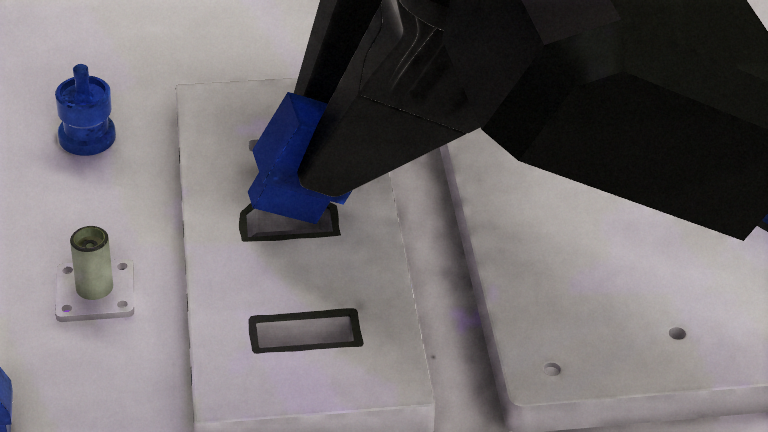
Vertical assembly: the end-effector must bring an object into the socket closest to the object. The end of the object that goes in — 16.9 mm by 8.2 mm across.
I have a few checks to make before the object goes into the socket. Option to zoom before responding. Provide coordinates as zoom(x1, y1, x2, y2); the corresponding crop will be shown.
zoom(200, 130, 360, 290)
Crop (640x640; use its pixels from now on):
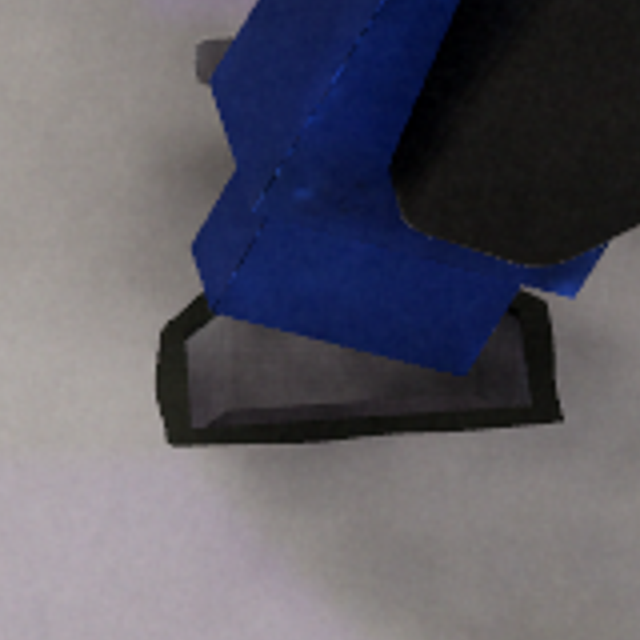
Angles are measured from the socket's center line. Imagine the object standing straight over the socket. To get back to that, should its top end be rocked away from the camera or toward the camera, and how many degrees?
Toward the camera, 6 degrees.
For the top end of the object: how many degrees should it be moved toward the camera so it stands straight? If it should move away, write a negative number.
+6°
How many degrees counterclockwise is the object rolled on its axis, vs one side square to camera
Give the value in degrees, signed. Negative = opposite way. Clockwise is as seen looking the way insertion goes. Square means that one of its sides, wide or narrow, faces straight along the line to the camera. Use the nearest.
31
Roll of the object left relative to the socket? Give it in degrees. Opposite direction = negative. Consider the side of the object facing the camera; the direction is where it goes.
-8
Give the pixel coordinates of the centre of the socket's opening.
[355, 354]
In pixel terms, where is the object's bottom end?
[324, 301]
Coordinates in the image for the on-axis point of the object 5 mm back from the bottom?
[363, 237]
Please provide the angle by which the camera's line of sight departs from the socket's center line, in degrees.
49°
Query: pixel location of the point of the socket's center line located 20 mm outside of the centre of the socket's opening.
[349, 88]
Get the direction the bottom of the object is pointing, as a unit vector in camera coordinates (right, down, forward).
[-0.48, 0.73, 0.49]
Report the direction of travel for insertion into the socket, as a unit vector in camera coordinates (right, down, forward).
[-0.02, 0.75, 0.66]
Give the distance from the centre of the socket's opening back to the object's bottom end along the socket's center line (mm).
4.1 mm
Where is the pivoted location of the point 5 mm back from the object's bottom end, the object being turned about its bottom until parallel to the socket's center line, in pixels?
[322, 235]
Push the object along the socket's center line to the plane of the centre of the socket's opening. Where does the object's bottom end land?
[325, 354]
